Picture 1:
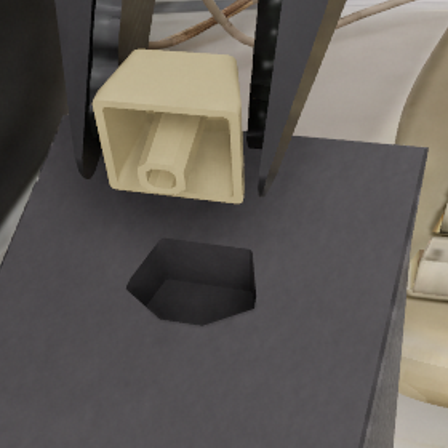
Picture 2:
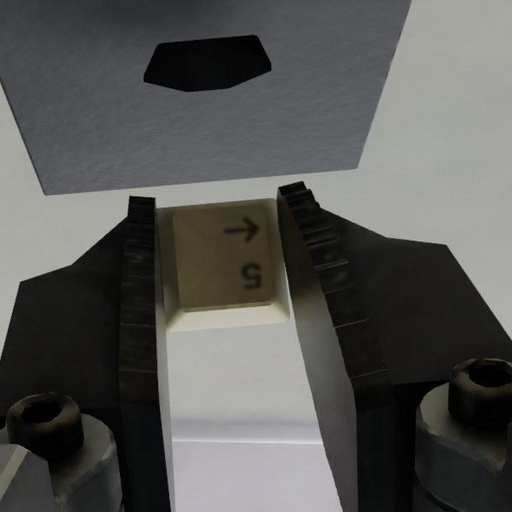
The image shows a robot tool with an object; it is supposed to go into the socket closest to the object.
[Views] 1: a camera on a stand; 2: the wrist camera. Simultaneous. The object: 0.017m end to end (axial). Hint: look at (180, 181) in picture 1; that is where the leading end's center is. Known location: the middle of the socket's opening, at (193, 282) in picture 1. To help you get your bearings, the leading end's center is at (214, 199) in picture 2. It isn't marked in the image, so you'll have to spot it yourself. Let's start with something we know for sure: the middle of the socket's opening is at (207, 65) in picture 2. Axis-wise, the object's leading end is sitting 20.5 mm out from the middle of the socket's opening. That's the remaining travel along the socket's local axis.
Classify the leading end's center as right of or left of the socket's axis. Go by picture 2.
Left

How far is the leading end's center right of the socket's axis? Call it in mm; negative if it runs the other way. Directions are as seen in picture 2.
-0.8

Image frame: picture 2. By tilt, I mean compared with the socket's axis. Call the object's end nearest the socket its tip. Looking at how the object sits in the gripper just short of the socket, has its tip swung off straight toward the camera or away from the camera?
Its tip has swung 3.3° toward the camera.

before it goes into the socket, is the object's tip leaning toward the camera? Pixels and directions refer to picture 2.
yes

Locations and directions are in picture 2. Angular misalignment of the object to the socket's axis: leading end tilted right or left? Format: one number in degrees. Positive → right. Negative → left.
0.0

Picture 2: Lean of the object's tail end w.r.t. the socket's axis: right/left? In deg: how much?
0.0°
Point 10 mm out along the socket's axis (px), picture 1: (189, 237)
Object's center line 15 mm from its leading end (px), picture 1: (170, 99)
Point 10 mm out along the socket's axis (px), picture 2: (213, 129)
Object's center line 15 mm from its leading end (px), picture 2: (225, 307)
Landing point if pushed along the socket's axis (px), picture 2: (201, 64)
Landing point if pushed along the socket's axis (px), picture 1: (188, 278)

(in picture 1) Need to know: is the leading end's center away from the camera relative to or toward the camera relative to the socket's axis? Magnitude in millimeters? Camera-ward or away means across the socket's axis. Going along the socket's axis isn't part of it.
Away, 0.8 mm

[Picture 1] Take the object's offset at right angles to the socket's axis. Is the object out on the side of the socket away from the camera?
Yes
